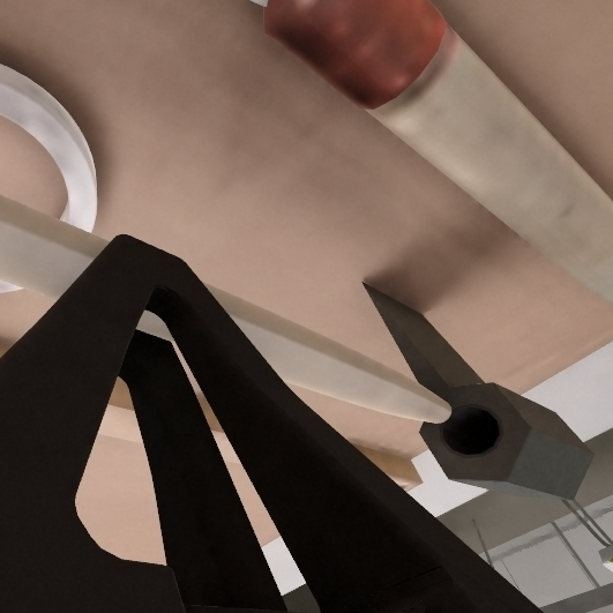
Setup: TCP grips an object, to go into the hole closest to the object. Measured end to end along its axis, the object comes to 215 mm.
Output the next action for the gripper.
Swing the object's tail end 3 deg closer to the camera, pivoting on its leading end. Move the object 1.9 mm down in the image and 7.0 mm closer to the camera. Then guide it straight in.
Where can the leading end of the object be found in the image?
x=441, y=413
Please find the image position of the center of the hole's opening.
x=469, y=430
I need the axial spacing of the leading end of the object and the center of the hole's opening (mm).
2.9
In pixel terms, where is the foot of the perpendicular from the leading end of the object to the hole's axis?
x=464, y=428
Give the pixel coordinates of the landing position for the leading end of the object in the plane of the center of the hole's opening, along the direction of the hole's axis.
x=446, y=415
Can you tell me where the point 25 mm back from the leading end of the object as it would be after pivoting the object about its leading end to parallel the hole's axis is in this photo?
x=388, y=393
